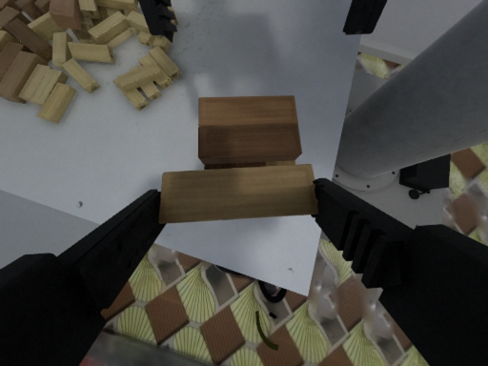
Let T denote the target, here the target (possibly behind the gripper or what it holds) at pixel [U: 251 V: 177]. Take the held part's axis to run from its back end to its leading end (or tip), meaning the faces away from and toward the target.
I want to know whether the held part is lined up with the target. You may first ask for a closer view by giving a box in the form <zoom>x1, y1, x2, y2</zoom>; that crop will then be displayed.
<zoom>100, 70, 340, 310</zoom>
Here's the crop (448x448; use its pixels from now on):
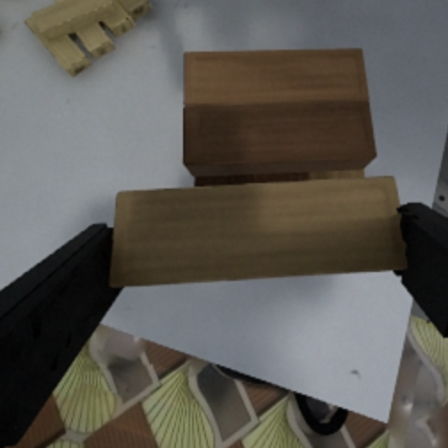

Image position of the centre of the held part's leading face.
[260, 237]

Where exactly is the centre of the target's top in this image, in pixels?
[281, 201]

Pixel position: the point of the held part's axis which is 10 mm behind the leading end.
[259, 230]

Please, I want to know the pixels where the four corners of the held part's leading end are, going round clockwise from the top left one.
[140, 205], [375, 192], [388, 271], [135, 286]

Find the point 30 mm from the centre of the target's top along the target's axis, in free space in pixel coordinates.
[291, 175]

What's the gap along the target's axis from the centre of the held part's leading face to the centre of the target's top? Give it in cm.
Can't tell exactly from nearly end-on: roughly 2.20 to 3.40 cm. A side view would settle it.

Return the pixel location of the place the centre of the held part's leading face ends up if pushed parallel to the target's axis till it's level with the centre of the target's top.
[260, 244]

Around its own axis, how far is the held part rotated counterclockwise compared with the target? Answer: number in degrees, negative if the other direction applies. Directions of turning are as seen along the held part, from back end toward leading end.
1

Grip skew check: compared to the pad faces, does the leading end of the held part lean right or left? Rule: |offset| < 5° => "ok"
ok

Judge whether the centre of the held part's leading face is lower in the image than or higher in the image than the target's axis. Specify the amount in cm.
Lower, 1.63 cm
